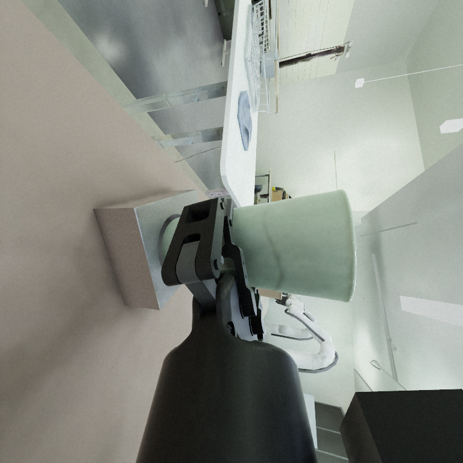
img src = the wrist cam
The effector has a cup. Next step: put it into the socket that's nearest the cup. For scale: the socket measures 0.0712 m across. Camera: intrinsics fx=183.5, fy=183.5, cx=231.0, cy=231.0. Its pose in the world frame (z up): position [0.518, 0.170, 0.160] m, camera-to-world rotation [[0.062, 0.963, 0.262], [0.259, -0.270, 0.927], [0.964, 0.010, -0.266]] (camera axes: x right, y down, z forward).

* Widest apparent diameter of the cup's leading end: 57 px
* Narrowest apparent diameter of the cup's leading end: 37 px
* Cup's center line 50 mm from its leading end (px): (221,245)
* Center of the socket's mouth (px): (177,244)
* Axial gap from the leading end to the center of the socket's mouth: 5 mm
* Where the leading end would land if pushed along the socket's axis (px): (177,245)

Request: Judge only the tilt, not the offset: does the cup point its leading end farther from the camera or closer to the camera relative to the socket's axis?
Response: Farther

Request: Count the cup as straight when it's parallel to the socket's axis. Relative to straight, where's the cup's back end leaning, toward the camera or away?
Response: It's leaning toward the camera.

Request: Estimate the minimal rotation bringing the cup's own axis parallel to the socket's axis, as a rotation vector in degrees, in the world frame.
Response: [-7, 5, 0]

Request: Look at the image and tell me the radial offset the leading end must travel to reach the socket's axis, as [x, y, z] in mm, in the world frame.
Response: [-0.8, 0.2, 0.0]
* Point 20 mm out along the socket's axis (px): (193,245)
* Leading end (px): (181,245)
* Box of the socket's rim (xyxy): [157, 213, 192, 276]
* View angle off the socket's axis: 58.4 deg
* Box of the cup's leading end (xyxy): [160, 217, 197, 274]

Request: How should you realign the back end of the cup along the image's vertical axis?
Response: Tilt it down

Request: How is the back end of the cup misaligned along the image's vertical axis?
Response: Tilted up
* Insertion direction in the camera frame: [-0.96, -0.01, 0.27]
